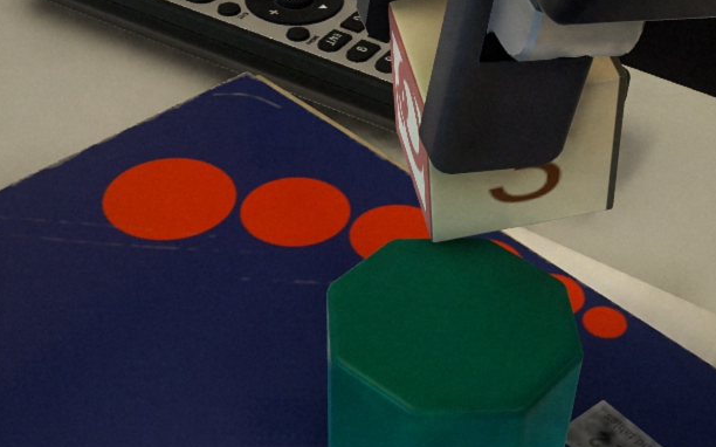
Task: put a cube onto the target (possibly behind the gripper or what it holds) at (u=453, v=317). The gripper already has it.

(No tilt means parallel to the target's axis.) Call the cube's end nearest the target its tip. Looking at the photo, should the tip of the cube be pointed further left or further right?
It should be pointed further left.
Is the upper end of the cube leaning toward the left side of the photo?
Yes
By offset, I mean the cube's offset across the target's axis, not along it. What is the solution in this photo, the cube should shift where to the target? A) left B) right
A
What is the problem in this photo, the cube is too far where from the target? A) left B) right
B
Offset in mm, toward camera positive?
-35 mm
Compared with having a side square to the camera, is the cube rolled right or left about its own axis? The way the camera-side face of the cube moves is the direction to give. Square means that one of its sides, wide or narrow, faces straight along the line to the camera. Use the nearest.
Right
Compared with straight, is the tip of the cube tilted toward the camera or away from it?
The tip is tilted 6.6° away from the camera.
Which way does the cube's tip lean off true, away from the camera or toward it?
Away
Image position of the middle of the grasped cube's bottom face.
(501, 168)
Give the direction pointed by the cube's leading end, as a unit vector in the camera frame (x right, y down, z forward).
[0.03, 0.65, 0.76]
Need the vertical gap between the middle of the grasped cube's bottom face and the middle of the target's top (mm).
3
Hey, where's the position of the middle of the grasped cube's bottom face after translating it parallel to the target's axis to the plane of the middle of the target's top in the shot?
(499, 182)
